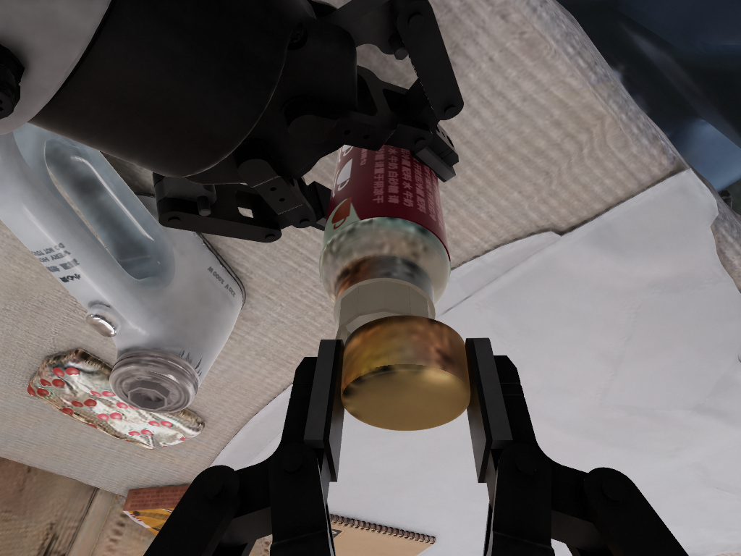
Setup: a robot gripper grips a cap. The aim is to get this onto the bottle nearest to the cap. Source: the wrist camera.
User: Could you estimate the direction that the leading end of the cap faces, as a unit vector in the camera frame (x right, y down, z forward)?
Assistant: [0.03, -0.73, 0.69]

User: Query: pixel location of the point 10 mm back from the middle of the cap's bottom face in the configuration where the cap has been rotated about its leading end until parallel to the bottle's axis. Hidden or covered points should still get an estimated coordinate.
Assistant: (405, 377)

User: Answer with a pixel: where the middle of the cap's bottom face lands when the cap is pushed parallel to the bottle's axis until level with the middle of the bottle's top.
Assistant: (403, 339)

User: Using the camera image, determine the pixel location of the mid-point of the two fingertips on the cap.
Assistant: (404, 369)

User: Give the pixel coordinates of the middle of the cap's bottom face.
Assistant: (404, 352)

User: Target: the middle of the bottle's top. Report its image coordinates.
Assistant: (383, 344)

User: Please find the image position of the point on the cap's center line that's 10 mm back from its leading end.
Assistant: (404, 378)

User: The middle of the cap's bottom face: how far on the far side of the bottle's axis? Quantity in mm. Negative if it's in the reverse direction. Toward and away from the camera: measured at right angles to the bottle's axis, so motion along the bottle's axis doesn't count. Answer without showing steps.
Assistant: -2.1

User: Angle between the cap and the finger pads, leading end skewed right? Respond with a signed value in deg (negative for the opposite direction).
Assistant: 0

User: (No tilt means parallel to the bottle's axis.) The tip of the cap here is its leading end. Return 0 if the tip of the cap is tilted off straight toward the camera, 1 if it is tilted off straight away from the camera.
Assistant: 0

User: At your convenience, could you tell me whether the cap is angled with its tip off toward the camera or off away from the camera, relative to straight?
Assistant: Toward

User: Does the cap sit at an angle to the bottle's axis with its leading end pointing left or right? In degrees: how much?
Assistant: right, 1 deg
